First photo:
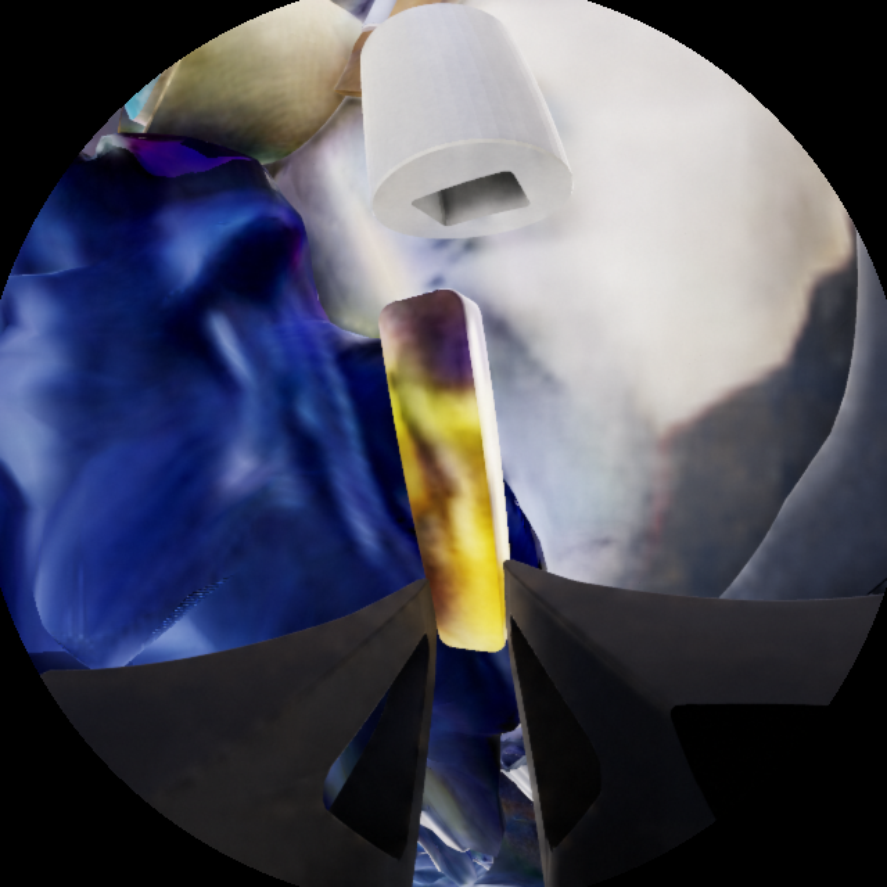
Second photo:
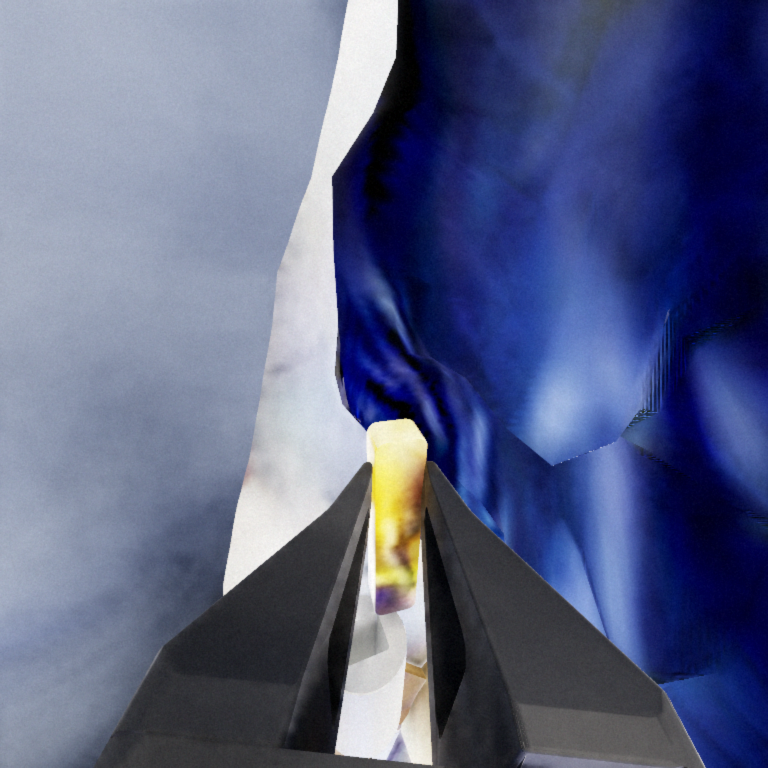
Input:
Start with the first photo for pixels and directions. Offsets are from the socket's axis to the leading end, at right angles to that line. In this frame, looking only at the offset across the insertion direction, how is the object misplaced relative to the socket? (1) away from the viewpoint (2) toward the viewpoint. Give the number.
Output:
1
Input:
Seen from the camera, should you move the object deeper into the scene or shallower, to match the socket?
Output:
Shallower
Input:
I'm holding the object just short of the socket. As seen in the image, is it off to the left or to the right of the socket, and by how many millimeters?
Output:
To the left, 11.8 mm
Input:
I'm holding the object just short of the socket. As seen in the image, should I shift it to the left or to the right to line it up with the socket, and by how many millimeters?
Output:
To the right, 11.8 mm
